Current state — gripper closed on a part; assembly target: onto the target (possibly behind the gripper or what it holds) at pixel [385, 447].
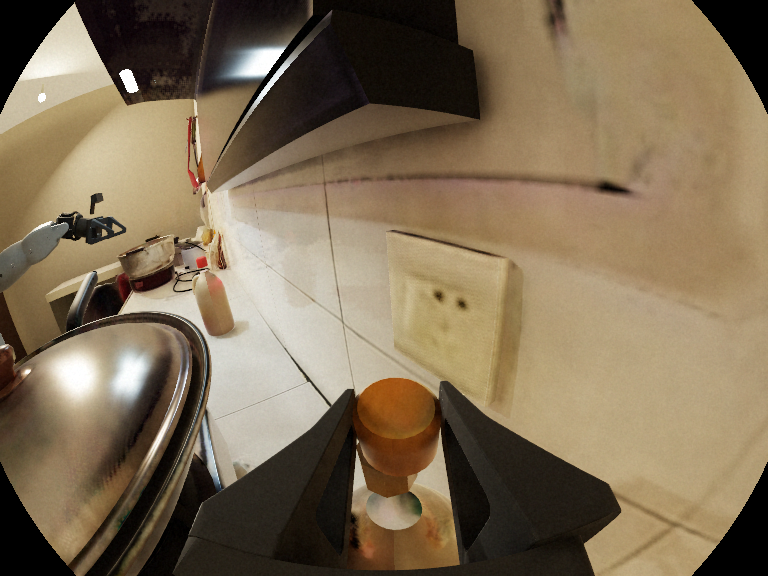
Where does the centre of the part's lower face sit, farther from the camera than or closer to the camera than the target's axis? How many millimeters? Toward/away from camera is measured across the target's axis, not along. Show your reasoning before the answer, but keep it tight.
Bottom at (399, 442), target at (385, 447)
Gap along the axis ≈ 7.0 mm
Pushed straight on, it lands at (400, 451)
Its miss has a component of 5.2 px closer to the camera
Scale that way ≈ 1.68 px/mm
Offset = 5.2 / 1.68 = 3.1 mm
=> 3.1 mm closer

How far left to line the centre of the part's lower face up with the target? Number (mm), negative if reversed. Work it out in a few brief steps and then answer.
Bottom at (399, 442), target at (385, 447)
Gap along the axis ≈ 7.0 mm
Pushed straight on, it lands at (400, 451)
Its miss has a component of 13.6 px right
Scale that way ≈ 2.19 px/mm
Offset = 13.6 / 2.19 = 6.2 mm
=> 6.2

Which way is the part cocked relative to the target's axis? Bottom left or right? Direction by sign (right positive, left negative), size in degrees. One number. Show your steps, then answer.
Bottom at (399, 442)
20 mm back along its center line: (400, 418)
If it were straight, that would be at (397, 412)
The difference has a component of 2.2 px right
At about 2.57 px/mm, that's 2.2 / 2.57 = 0.9 mm
Its tail end leans asin(0.9 / 20) = 3° that way, so its bottom points left
=> -3

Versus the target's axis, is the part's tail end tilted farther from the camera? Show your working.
If it were straight, the part would be seen about 37° from end-on
It's seen about 29° from end-on
Its tail end leans 37 - 29 = 8° closer to the camera, so its bottom points farther from the camera
=> No
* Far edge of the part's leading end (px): (395, 412)
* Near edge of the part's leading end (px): (403, 477)
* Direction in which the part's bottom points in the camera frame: [0.03, 0.86, 0.51]
